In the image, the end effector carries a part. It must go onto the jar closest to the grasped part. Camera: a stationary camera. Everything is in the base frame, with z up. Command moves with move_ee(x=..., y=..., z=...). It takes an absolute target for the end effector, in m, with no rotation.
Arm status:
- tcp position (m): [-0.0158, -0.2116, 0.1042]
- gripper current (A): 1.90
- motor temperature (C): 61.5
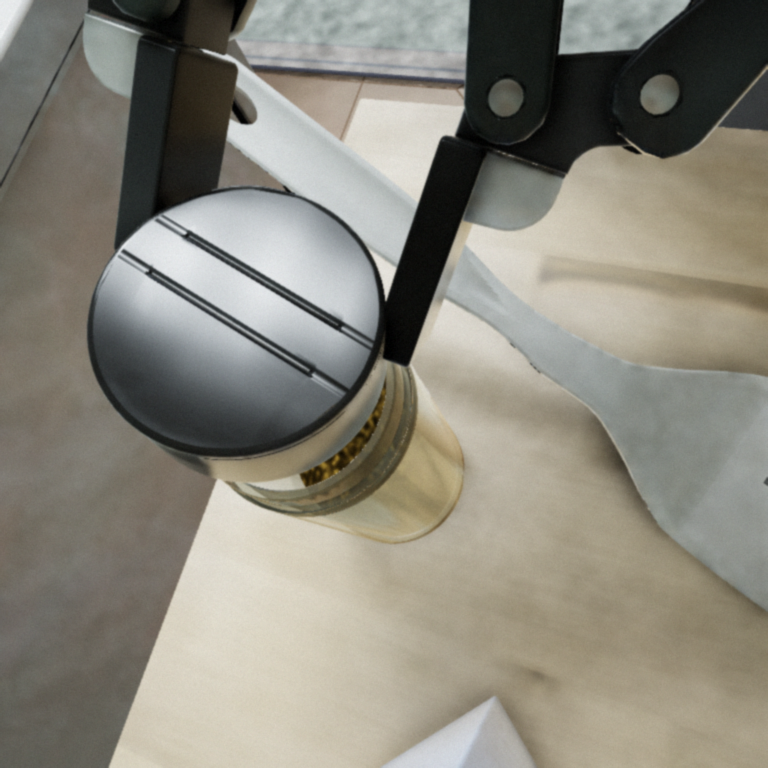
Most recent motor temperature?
61.5 C

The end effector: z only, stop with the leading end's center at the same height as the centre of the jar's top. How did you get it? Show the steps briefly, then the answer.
Now at [-0.0158, -0.2116, 0.1042]
Move by [0.0000, 0.0000, -0.0076]
x: -0.0158 + 0.0000 = -0.0158
y: -0.2116 + 0.0000 = -0.2116
z: 0.1042 - 0.0076 = 0.0966
=> move_ee(x=-0.0158, y=-0.2116, z=0.0966)
